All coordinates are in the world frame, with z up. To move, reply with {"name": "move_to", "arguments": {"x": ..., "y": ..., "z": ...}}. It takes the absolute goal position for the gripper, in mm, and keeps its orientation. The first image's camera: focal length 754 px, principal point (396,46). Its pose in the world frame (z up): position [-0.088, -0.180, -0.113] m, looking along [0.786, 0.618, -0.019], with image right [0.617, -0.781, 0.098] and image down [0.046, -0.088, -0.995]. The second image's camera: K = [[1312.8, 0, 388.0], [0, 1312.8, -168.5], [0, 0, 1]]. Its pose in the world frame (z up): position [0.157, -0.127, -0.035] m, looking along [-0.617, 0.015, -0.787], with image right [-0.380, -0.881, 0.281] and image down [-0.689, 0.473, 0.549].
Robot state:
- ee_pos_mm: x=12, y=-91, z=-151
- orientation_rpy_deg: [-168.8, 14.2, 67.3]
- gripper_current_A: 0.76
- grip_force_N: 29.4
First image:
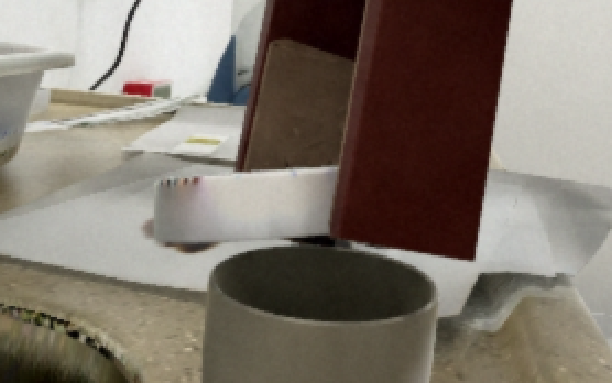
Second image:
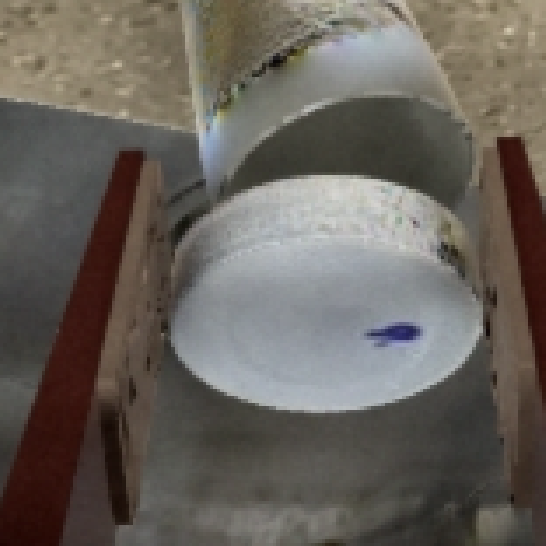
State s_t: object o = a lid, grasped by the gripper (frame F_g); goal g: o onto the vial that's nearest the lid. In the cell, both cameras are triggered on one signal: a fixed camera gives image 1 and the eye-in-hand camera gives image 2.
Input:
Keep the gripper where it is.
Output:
{"name": "move_to", "arguments": {"x": 12, "y": -91, "z": -151}}
